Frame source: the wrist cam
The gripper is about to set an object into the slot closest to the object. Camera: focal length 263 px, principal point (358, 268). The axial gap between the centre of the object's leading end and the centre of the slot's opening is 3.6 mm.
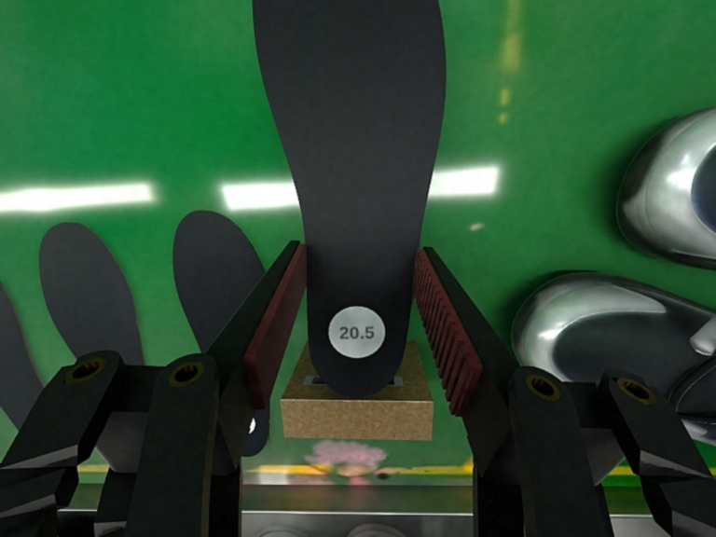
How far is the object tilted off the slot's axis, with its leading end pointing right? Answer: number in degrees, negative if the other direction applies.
+1
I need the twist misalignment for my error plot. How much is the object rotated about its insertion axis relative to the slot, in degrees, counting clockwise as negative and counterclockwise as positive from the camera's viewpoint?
3°
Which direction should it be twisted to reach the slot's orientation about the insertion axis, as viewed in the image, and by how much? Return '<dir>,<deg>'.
clockwise,3
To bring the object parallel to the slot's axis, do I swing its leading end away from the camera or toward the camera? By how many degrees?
0°
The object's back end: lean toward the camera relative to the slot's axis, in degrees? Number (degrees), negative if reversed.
0
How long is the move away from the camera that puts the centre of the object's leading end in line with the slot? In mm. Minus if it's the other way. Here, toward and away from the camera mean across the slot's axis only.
+16
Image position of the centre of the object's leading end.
(358, 393)
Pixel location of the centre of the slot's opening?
(353, 380)
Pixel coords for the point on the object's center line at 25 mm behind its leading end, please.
(356, 355)
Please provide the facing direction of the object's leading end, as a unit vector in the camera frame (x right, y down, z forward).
[0.04, 0.96, 0.27]
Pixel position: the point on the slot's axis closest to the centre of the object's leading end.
(353, 375)
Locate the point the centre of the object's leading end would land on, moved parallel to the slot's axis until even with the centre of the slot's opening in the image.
(358, 398)
